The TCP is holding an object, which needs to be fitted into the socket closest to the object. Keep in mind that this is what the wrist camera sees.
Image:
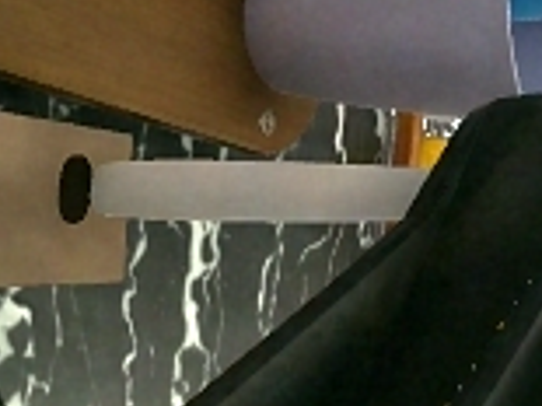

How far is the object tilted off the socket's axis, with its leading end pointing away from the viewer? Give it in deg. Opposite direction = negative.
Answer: 12
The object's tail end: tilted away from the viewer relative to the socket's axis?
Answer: No
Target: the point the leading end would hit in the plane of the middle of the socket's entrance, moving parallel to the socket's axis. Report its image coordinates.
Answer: (94, 188)
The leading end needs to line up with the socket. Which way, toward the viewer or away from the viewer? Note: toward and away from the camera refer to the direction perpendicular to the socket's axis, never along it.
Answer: Toward
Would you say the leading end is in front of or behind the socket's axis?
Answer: Behind
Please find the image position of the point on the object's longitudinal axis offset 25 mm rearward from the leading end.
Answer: (149, 189)
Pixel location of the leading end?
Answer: (94, 189)
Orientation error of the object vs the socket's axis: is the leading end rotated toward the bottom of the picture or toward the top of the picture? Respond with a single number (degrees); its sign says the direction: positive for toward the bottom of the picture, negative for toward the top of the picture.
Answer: 1
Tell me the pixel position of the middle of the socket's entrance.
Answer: (75, 189)
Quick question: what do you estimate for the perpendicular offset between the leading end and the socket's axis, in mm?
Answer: 6.7
